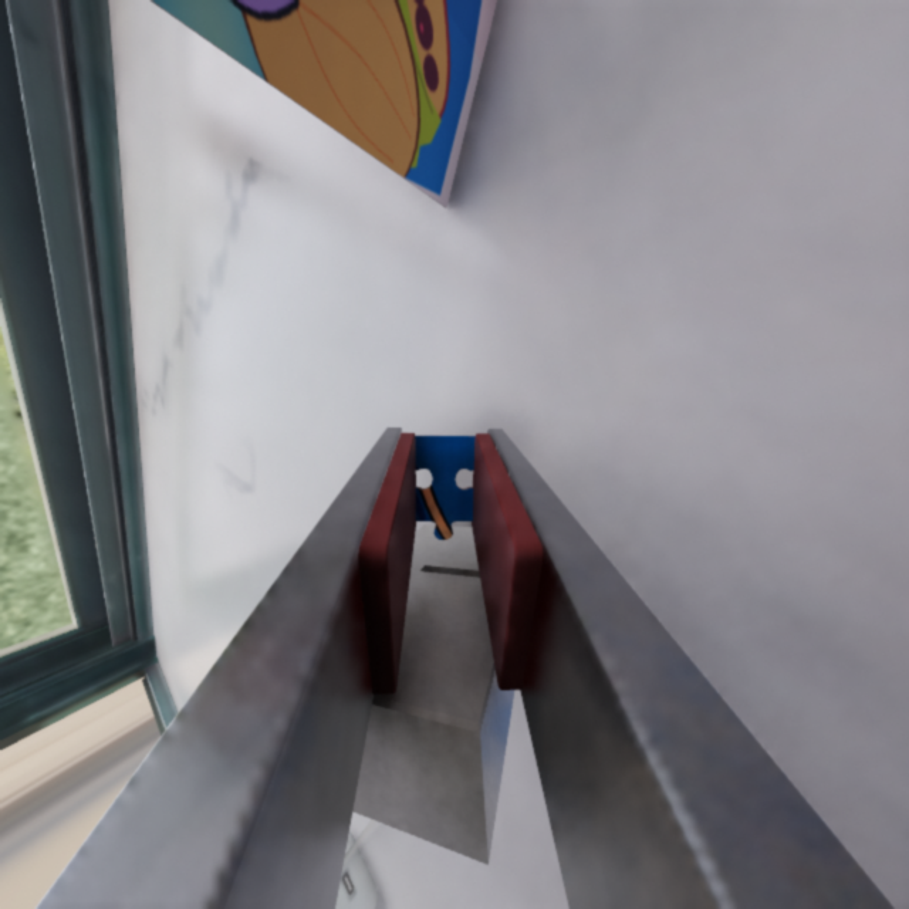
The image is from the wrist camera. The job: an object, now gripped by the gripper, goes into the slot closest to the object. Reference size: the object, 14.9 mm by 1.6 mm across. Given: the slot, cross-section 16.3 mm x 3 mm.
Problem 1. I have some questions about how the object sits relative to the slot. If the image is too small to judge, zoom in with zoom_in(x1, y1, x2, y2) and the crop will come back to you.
zoom_in(320, 390, 550, 620)
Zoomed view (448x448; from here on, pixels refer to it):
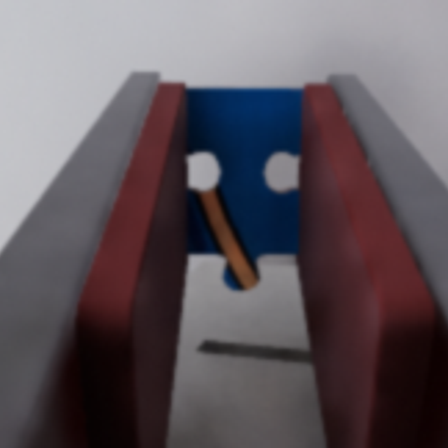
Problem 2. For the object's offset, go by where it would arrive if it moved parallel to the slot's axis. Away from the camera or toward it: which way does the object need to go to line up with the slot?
toward
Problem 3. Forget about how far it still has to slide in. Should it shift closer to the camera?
Yes
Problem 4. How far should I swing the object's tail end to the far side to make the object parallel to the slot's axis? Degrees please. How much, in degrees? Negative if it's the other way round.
0
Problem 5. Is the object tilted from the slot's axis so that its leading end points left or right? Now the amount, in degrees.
4° left
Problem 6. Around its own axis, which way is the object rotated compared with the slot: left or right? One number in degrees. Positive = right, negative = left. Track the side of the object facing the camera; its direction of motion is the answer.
21
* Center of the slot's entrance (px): [261, 352]
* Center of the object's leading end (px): [241, 288]
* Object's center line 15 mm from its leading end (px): [242, 169]
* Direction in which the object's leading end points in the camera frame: [-0.01, 0.99, 0.12]
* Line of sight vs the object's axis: 68°
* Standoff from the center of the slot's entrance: 7 mm
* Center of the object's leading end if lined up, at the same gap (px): [257, 295]
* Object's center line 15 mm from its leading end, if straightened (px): [232, 169]
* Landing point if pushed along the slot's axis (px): [245, 344]
